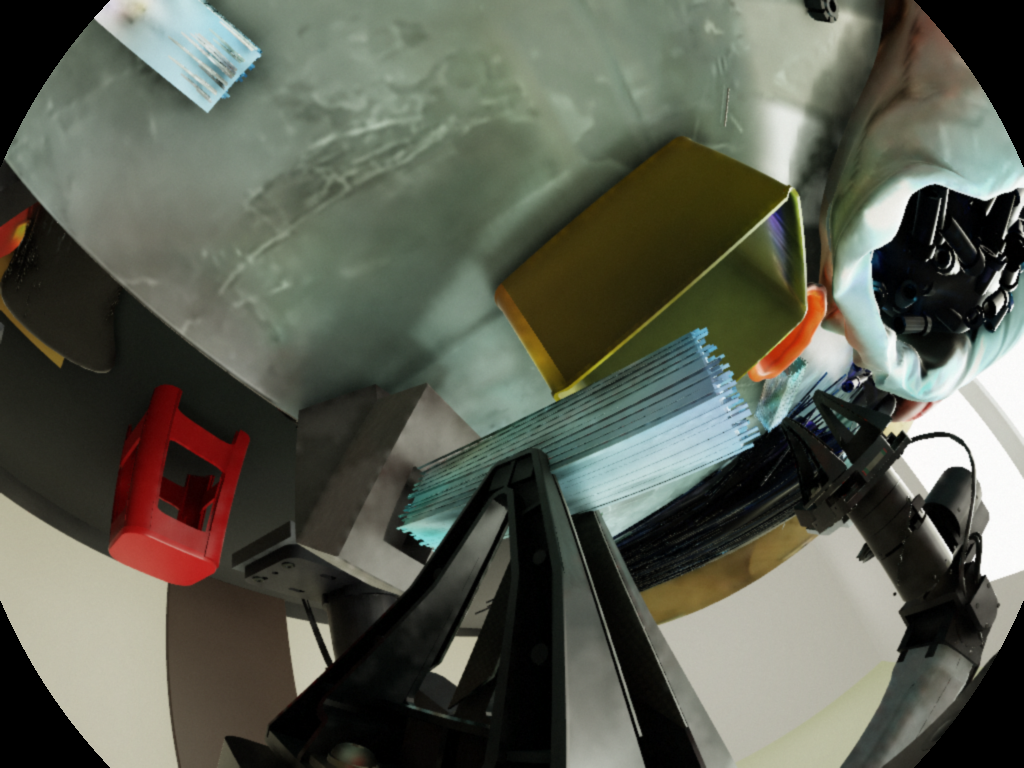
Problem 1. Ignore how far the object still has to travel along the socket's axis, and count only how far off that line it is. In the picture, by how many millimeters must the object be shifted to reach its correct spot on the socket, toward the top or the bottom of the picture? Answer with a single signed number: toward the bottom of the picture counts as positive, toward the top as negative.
+2.0 mm

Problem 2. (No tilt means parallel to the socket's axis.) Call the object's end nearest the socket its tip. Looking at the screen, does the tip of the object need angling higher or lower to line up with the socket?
Higher

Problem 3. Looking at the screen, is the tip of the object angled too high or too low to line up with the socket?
Too low

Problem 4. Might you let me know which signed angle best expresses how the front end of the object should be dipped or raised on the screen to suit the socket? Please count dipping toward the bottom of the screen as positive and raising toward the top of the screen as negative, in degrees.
-14°

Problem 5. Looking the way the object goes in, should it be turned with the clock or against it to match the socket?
Against it

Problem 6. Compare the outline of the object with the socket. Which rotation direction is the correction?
Counterclockwise

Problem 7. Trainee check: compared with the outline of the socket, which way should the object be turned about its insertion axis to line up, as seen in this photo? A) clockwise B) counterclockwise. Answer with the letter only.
B

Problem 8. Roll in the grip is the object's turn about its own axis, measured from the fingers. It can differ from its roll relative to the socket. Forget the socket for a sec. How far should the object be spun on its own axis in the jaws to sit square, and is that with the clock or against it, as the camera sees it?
6 degrees against the clock

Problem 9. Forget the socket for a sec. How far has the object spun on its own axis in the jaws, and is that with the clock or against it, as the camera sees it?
6 degrees with the clock

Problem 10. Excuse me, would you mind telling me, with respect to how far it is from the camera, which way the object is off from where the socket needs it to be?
Too near the camera

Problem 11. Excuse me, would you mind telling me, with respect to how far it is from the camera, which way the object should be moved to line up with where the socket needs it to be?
Farther from the camera

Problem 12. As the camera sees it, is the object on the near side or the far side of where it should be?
the near side
